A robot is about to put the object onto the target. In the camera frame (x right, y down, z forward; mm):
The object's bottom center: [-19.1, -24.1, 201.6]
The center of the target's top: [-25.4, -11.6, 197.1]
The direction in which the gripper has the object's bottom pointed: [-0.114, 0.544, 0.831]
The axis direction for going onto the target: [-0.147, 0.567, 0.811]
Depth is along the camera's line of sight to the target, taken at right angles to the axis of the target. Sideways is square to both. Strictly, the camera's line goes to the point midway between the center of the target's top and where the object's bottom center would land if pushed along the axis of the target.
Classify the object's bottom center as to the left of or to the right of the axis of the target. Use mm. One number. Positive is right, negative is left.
5.7
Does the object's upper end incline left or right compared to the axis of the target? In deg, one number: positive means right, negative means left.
-2
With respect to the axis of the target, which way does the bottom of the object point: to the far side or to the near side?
Far side
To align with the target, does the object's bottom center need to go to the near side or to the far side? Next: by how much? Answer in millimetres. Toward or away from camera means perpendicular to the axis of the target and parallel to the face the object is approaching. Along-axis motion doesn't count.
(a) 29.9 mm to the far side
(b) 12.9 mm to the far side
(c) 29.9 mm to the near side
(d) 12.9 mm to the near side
d
